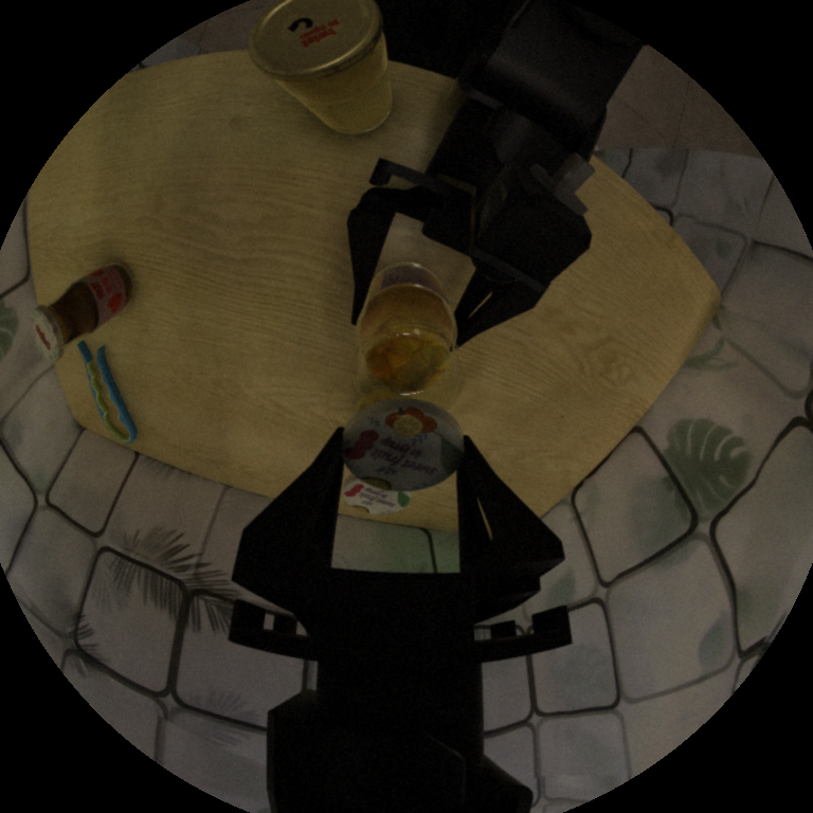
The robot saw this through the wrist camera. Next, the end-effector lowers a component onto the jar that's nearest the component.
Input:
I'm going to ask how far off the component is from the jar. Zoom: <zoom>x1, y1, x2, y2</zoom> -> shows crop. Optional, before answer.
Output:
<zoom>290, 260, 570, 540</zoom>
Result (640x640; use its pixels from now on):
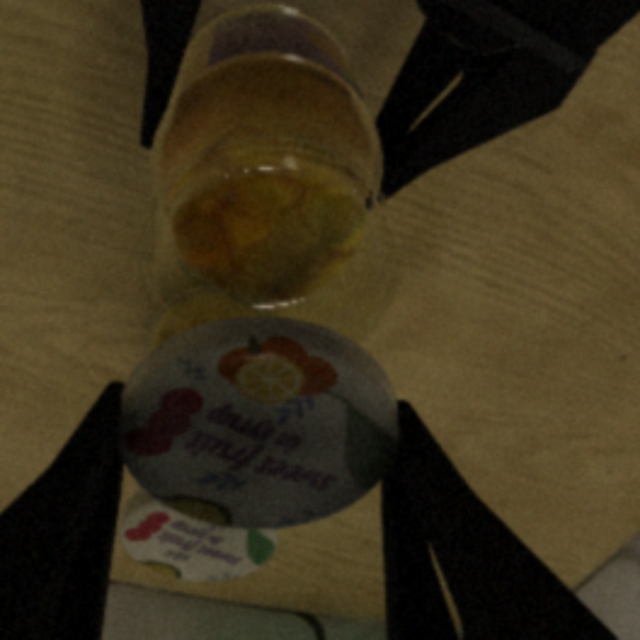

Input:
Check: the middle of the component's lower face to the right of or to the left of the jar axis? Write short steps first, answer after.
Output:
Leading end at [258, 423], jar at [270, 282]
Gap along the axis ≈ 13.9 mm
Pushed straight on, it lands at [257, 379]
Its miss has a component of 14.5 px to the left
Scale that way ≈ 4.64 px/mm
Offset = 14.5 / 4.64 = 3.1 mm
So: Left

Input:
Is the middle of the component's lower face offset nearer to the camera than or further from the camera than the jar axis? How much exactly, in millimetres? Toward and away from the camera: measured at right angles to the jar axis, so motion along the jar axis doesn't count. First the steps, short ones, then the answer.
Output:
Leading end at [258, 423], jar at [270, 282]
Gap along the axis ≈ 13.9 mm
Pushed straight on, it lands at [257, 379]
Its miss has a component of 96.6 px further from the camera
Scale that way ≈ 3.59 px/mm
Offset = 96.6 / 3.59 = 26.9 mm
So: Further, 26.9 mm
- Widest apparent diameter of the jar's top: 263 px
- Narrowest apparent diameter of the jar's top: 215 px
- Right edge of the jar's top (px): [401, 280]
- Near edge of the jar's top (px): [269, 161]
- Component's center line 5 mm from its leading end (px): [258, 441]
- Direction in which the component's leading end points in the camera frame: [-0.01, -0.64, 0.77]
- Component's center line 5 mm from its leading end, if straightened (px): [258, 441]
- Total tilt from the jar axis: 1°
